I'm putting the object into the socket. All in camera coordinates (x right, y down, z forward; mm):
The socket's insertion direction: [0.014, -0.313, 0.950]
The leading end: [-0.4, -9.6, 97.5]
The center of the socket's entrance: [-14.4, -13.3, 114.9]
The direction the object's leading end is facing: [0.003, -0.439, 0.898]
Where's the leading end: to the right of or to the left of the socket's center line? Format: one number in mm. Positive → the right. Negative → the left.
14.3
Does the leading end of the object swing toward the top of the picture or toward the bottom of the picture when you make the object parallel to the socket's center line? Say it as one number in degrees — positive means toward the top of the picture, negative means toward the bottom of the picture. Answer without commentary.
-8
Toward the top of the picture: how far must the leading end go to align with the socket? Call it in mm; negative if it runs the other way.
-1.9
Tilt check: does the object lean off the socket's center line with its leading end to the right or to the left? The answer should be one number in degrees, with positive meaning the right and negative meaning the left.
-1
